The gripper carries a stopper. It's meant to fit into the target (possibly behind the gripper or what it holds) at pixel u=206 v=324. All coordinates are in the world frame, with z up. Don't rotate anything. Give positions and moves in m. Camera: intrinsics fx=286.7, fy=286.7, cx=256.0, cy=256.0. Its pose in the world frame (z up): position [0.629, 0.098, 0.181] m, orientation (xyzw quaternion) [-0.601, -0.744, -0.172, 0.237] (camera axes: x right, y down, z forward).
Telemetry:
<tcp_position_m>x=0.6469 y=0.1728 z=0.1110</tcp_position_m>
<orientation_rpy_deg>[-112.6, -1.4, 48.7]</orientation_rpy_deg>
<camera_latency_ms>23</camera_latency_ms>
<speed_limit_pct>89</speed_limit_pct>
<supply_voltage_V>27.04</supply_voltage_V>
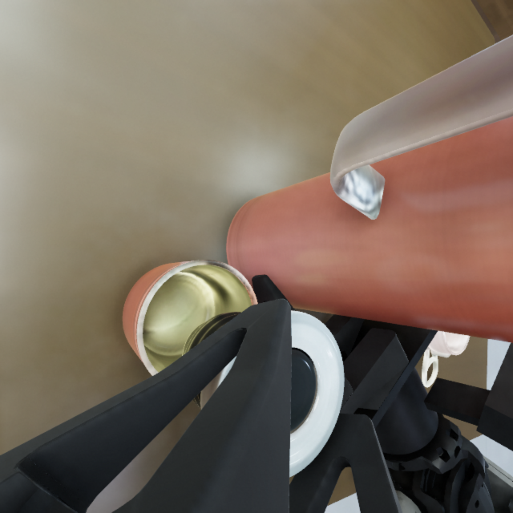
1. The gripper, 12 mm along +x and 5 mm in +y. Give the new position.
x=0.6589 y=0.1778 z=0.1110

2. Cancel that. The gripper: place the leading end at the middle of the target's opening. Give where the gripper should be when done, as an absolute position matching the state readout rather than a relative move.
x=0.6350 y=0.1681 z=0.1063

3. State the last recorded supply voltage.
27.04 V
